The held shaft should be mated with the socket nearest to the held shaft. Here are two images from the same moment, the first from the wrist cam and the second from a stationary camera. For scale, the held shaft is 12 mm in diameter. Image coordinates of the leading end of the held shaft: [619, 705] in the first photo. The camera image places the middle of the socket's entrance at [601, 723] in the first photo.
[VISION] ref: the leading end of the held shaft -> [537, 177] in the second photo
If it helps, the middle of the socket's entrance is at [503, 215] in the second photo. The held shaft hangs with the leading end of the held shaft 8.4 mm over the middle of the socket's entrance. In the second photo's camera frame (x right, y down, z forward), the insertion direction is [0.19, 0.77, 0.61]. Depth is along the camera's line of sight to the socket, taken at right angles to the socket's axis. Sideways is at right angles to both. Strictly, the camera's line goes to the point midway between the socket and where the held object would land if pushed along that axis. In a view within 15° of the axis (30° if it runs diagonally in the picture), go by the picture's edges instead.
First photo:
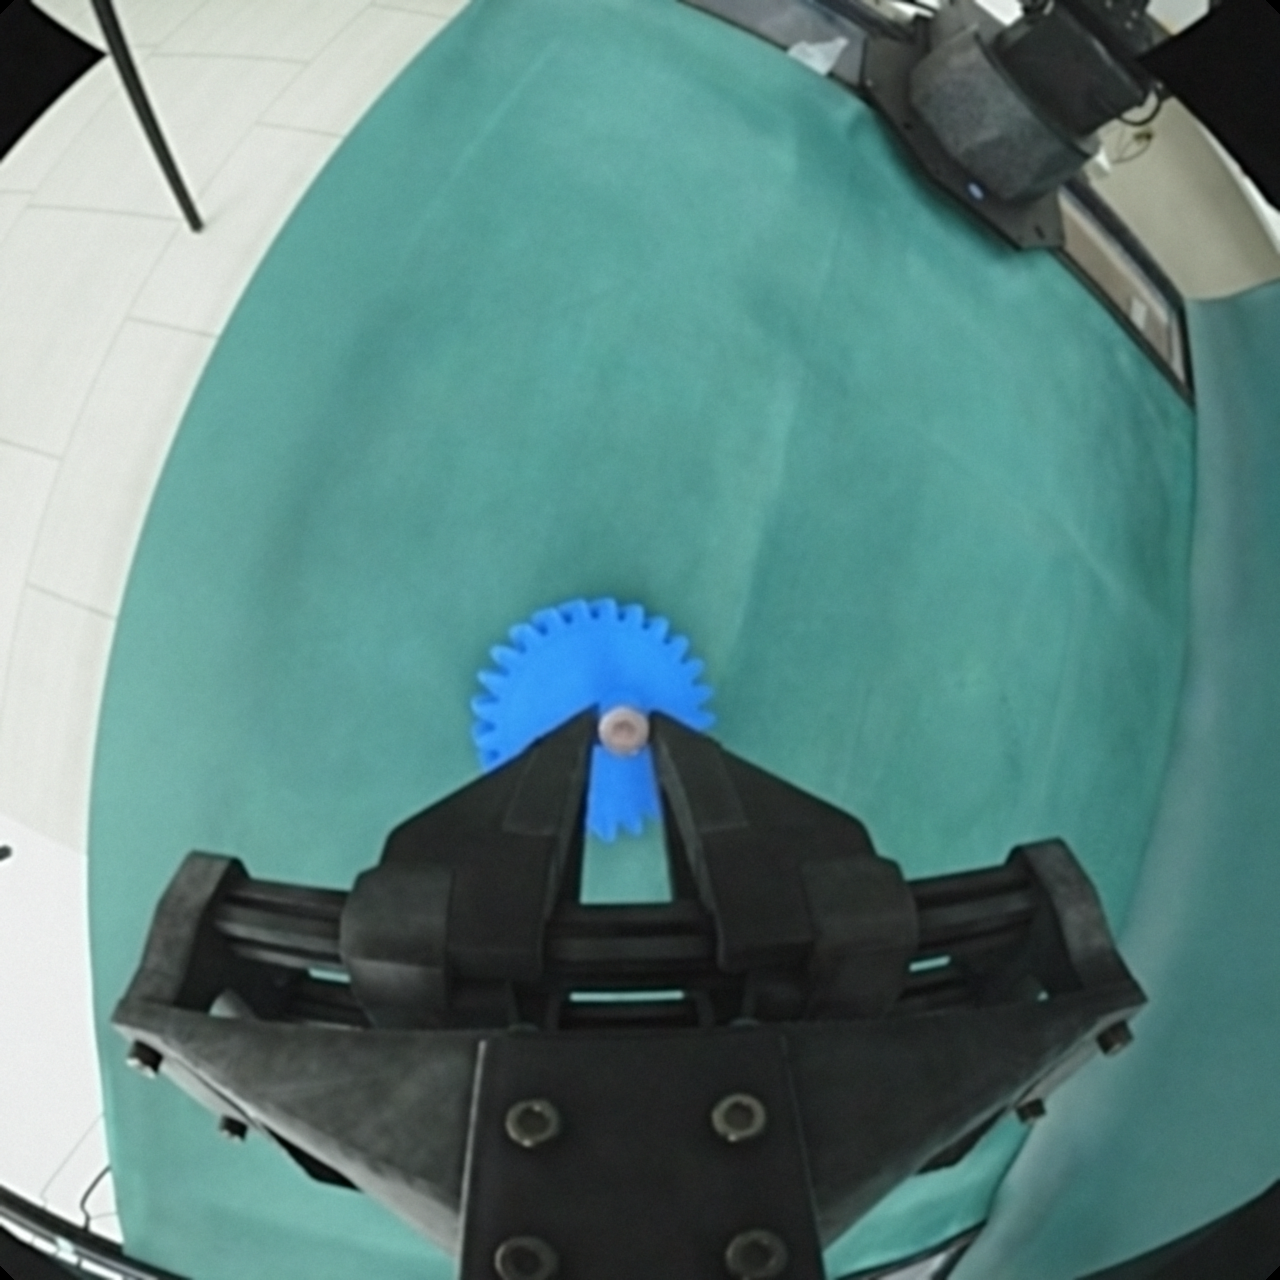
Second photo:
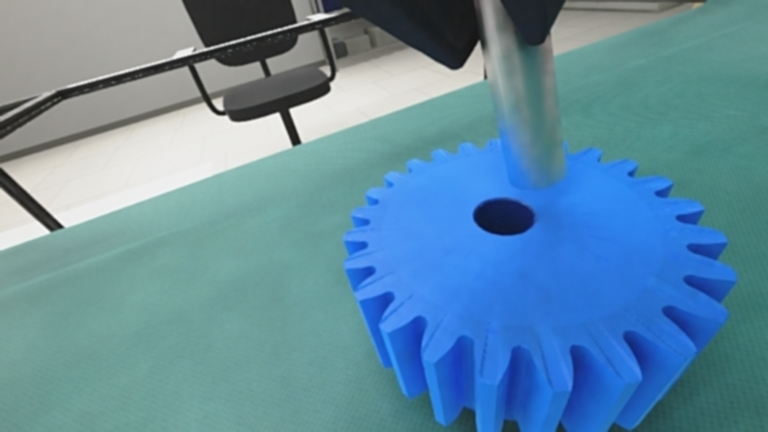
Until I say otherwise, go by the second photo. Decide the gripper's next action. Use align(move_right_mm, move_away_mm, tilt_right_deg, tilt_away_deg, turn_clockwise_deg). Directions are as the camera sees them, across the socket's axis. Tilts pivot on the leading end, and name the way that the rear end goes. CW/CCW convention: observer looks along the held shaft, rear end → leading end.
align(-6.5, -4.0, 13, -7, 0)
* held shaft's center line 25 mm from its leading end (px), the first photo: [621, 716]
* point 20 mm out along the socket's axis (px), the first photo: [618, 732]
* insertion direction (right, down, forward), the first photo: [-0.31, 0.00, 0.95]
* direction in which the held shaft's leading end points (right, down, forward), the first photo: [-0.06, -0.02, 1.00]
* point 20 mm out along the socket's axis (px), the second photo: [508, 140]
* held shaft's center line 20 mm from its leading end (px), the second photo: [522, 90]
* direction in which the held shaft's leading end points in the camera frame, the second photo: [0.35, 0.83, 0.43]
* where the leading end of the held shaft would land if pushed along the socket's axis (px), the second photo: [533, 206]
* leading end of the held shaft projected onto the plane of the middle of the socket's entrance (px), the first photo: [611, 702]

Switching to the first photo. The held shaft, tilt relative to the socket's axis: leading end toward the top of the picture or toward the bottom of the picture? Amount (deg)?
7 degrees up
